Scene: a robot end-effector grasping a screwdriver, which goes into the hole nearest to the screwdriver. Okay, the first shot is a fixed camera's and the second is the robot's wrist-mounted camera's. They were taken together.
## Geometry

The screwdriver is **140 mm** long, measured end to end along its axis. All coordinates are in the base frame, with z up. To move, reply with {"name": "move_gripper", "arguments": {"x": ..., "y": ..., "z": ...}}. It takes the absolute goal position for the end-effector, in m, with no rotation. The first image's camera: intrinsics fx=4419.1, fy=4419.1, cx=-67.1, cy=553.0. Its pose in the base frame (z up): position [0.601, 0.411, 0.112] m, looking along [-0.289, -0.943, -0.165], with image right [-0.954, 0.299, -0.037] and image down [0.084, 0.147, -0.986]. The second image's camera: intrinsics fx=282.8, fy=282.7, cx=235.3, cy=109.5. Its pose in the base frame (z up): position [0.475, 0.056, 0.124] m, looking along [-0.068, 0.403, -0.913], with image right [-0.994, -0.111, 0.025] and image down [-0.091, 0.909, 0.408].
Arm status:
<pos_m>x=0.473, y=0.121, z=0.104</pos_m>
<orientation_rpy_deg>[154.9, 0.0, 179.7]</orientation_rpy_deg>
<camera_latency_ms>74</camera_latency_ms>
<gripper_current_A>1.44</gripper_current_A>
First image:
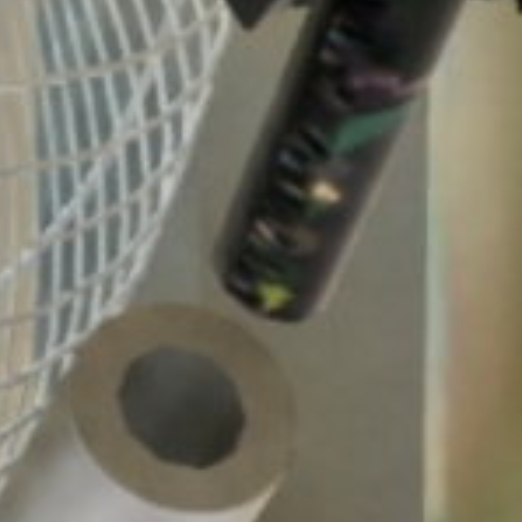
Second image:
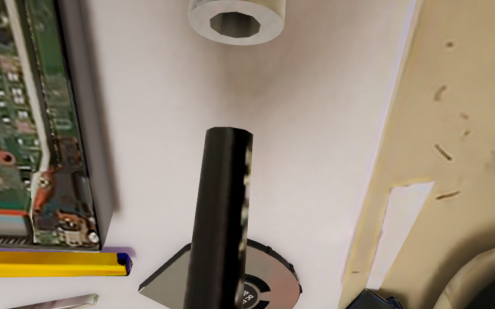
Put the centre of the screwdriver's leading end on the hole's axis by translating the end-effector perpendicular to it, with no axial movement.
{"name": "move_gripper", "arguments": {"x": 0.474, "y": 0.121, "z": 0.104}}
